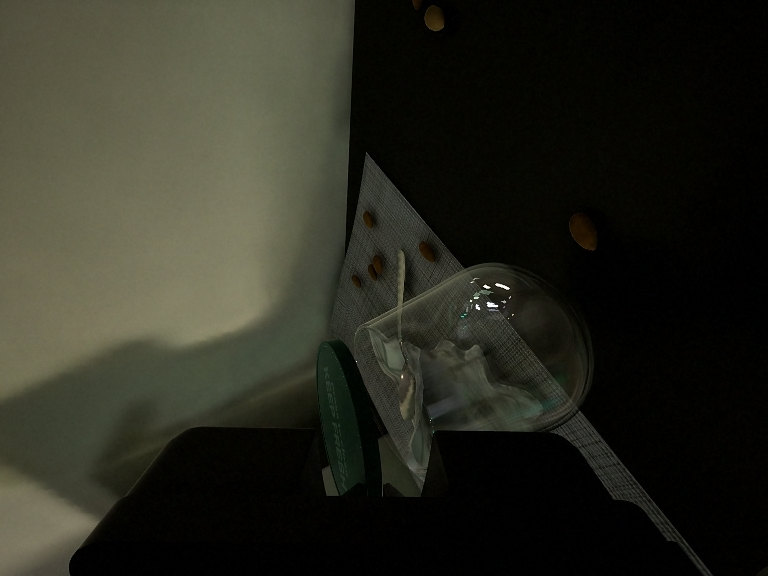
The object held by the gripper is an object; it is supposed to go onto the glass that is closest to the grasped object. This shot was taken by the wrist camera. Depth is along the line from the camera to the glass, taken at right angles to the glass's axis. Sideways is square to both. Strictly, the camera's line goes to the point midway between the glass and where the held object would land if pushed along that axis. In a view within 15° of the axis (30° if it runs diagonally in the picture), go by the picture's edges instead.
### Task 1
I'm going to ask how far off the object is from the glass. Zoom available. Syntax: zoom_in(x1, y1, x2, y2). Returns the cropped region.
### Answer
zoom_in(190, 216, 550, 576)
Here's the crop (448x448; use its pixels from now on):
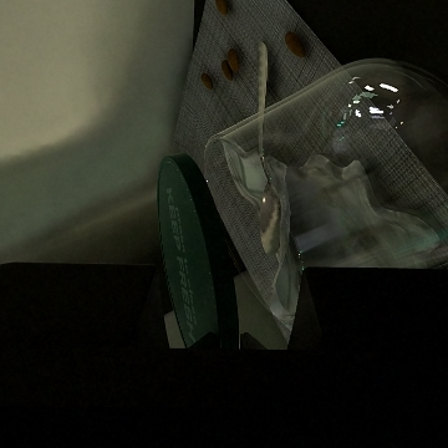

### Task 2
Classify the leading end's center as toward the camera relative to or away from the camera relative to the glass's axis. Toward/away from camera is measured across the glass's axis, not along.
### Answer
away

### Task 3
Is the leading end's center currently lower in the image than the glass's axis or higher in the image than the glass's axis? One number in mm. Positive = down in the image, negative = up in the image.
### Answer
2.5

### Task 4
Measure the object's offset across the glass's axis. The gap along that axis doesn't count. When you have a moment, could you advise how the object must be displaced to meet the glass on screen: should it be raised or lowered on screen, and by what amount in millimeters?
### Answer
Raised, 2.5 mm

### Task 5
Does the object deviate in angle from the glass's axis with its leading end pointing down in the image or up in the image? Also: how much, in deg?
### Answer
11° down

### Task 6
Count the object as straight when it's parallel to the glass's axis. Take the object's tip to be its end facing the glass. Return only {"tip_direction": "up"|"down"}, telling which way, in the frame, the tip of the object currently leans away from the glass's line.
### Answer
{"tip_direction": "down"}
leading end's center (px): (197, 257)
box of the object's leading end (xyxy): [170, 152, 239, 379]
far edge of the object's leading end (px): (178, 266)
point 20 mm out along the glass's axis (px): (196, 250)
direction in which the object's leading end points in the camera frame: [0.92, -0.11, 0.39]
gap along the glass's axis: 13.6 mm
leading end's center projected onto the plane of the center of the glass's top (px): (226, 243)
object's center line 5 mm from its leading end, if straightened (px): (186, 263)
